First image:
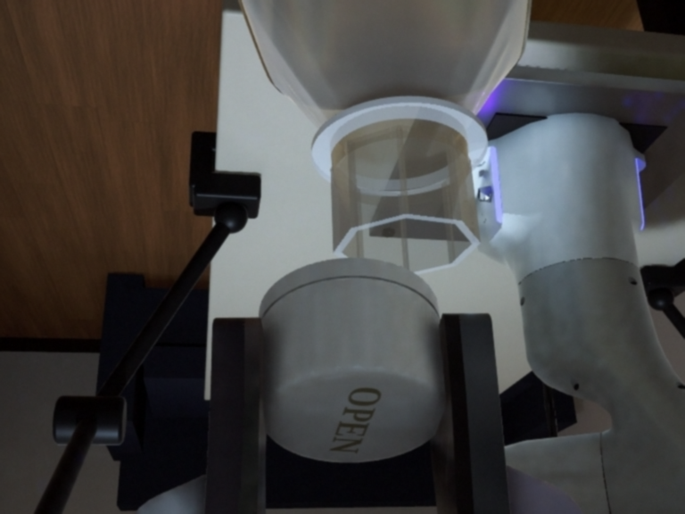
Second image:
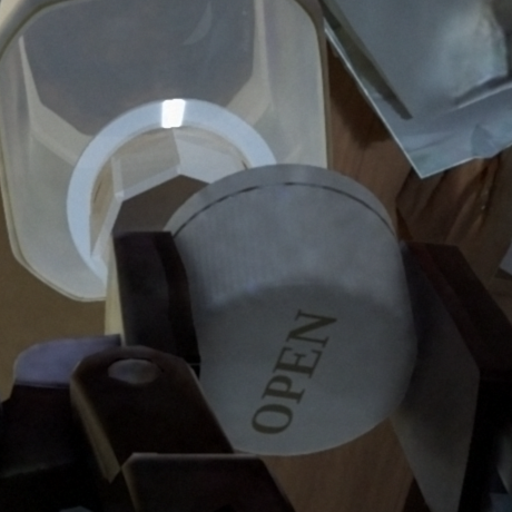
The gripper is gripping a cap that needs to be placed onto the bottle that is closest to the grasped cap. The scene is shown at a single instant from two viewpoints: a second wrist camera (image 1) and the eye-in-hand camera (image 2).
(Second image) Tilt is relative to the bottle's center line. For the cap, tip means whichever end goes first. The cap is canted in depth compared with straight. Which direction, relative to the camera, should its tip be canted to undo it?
Away from the camera
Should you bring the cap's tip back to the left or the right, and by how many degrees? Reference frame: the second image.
The left, 5°
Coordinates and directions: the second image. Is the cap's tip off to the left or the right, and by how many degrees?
The right, 5°
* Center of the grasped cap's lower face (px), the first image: (348, 315)
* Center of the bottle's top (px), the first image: (405, 248)
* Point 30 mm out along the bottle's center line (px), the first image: (418, 417)
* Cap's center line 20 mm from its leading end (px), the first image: (353, 416)
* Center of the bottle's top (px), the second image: (184, 252)
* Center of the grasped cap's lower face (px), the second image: (273, 261)
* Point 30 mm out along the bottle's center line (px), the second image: (204, 345)
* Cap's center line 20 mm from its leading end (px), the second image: (291, 367)
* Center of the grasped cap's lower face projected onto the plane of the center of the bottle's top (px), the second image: (262, 231)
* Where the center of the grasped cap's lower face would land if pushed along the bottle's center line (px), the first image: (346, 257)
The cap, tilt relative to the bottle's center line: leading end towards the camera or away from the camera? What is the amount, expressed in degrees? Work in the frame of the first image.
Away, 17°
